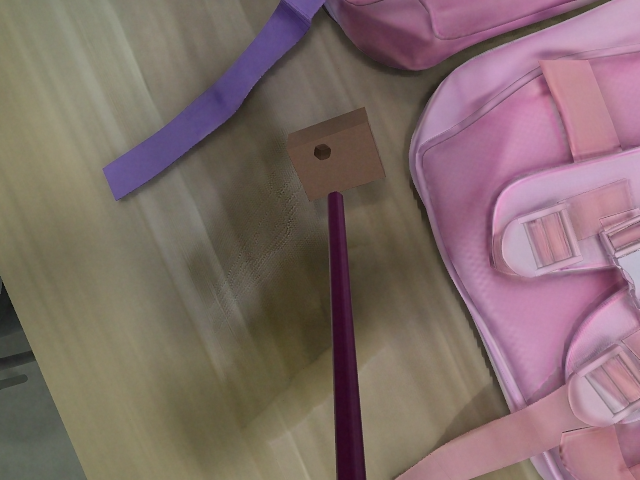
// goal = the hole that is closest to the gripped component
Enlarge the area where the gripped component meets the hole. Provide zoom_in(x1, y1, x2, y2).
zoom_in(260, 140, 380, 260)
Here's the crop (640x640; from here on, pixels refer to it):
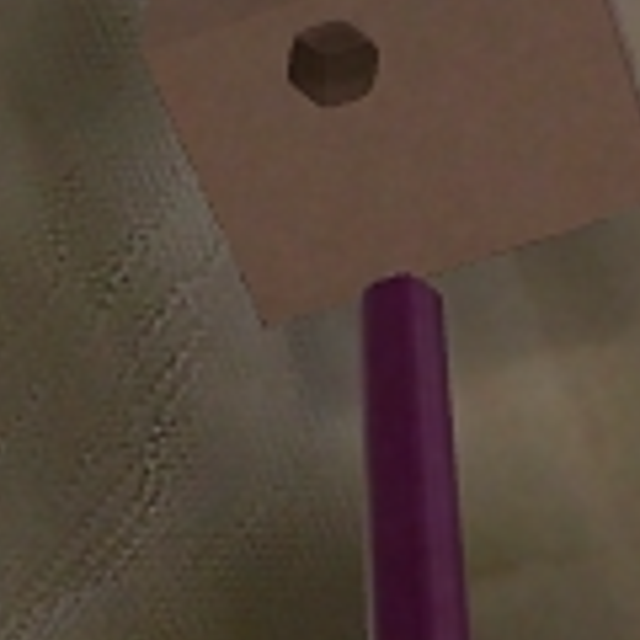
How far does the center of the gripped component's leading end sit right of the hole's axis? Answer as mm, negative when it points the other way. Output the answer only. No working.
5.9
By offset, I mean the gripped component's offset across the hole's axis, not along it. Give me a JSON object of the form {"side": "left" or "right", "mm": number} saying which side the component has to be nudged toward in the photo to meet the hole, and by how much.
{"side": "left", "mm": 5.9}
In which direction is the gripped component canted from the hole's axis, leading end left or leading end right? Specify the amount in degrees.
0°
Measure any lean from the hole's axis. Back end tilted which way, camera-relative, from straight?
Away from the camera.
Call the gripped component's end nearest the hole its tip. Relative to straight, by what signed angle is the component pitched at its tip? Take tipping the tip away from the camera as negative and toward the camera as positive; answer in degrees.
+4°
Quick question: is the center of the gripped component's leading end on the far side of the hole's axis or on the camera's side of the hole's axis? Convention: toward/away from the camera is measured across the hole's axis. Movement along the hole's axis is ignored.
Far side
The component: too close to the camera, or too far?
Too far
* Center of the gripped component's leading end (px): [399, 306]
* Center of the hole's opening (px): [333, 64]
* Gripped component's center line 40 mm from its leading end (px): [416, 596]
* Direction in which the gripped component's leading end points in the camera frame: [-0.01, -0.65, 0.76]
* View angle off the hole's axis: 25°
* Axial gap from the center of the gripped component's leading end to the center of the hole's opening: 45.4 mm
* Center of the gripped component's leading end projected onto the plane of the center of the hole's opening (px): [388, 91]
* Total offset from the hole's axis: 6.8 mm
